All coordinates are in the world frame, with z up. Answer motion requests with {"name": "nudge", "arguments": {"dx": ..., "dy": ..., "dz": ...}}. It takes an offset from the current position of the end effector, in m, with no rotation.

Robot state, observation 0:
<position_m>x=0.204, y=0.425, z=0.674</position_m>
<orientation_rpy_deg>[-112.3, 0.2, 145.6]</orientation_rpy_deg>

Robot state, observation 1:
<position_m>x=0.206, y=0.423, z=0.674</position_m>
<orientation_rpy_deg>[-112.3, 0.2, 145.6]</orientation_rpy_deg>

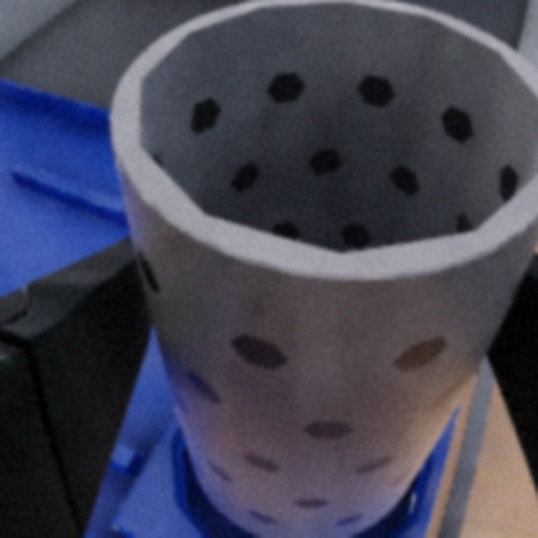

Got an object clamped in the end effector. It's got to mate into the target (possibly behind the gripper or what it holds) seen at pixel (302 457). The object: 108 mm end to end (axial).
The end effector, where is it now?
x=0.206, y=0.423, z=0.674
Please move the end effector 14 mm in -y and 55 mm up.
{"name": "nudge", "arguments": {"dx": 0.000, "dy": -0.014, "dz": 0.055}}
